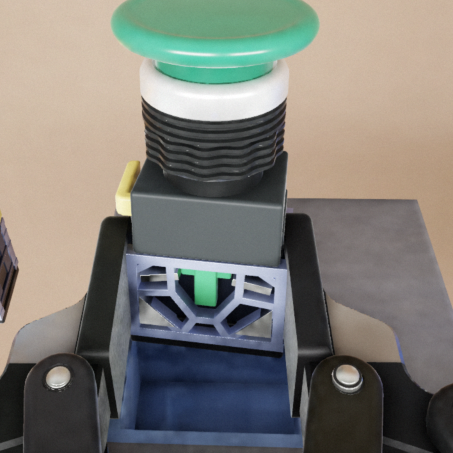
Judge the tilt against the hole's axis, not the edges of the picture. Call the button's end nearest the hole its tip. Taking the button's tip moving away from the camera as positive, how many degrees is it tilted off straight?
-8°
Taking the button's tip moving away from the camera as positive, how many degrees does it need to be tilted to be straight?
8°
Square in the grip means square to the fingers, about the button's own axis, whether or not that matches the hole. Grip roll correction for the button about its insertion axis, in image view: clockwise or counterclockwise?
counterclockwise
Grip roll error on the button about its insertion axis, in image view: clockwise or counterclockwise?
clockwise
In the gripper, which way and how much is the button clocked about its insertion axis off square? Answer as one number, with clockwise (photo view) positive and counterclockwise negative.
8°
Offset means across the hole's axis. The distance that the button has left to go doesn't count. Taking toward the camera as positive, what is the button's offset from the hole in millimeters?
-9.4 mm
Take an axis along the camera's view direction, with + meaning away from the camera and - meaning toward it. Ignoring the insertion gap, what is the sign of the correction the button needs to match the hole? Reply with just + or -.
-
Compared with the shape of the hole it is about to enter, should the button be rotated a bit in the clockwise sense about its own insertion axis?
No
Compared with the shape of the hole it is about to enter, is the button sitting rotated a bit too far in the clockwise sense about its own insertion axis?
Yes
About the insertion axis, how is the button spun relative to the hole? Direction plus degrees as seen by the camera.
CW 6°
